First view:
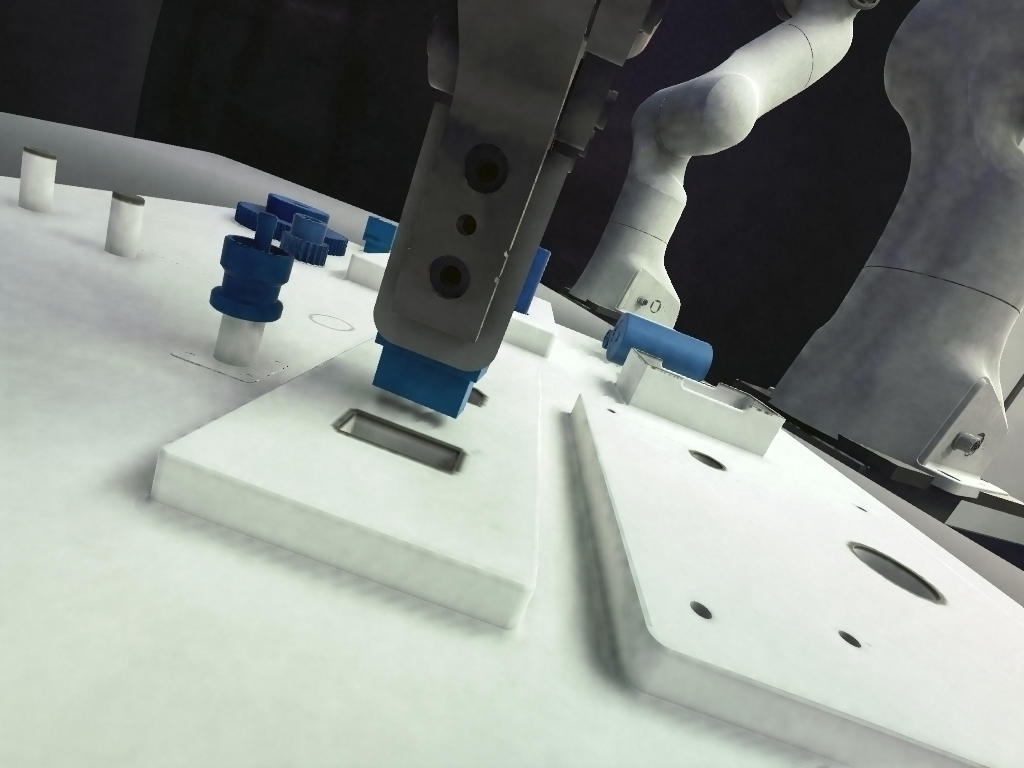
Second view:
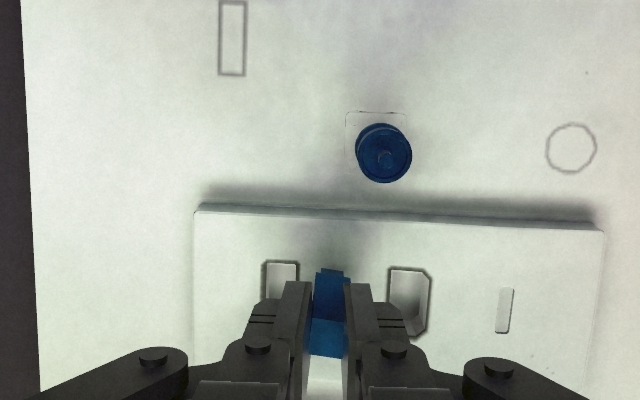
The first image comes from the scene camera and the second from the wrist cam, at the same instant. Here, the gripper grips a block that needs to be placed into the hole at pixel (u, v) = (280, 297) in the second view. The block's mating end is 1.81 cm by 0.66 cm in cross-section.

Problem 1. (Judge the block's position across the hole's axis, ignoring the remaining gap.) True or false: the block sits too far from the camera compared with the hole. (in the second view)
False

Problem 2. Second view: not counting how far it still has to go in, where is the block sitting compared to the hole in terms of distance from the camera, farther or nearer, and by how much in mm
nearer, 2 mm

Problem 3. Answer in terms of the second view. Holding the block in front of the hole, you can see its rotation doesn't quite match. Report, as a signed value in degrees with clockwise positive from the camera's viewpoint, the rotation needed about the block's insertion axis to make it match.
-4 degrees

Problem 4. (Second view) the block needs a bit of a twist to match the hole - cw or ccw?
ccw

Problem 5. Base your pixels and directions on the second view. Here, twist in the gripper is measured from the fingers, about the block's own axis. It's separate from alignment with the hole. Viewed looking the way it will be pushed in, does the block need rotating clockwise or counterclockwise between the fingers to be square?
counterclockwise

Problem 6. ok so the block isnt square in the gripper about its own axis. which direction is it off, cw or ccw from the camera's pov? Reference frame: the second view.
cw

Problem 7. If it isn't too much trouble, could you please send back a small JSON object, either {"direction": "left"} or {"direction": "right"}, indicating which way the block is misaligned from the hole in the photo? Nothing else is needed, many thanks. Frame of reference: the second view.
{"direction": "right"}

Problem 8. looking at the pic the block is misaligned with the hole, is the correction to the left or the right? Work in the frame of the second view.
to the left

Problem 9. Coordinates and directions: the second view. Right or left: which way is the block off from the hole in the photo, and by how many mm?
Right, 14 mm
